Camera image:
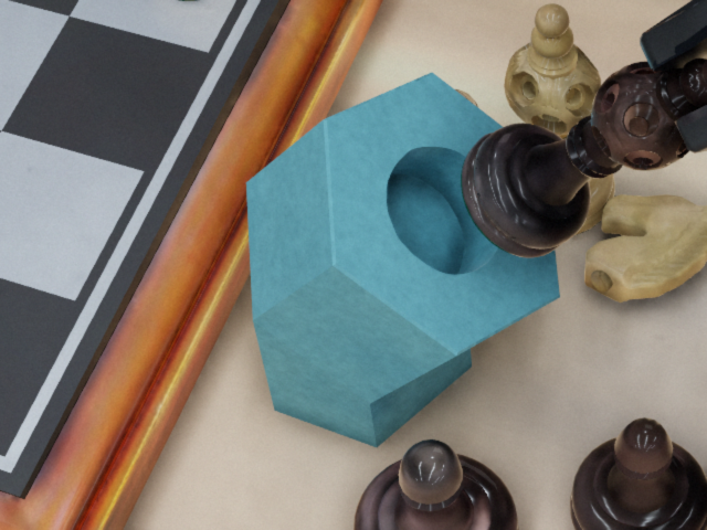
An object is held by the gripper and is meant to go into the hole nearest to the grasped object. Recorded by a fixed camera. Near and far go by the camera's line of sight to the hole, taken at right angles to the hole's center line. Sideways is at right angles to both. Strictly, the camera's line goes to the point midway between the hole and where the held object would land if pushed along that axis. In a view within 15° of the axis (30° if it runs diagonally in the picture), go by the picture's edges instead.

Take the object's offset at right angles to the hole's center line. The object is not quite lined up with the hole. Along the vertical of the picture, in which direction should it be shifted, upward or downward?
Upward

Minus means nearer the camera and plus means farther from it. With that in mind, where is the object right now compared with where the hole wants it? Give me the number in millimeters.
+5.0 mm

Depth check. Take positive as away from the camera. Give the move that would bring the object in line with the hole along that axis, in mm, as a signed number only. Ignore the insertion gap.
-5.0

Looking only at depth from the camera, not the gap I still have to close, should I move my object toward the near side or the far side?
Toward the near side.
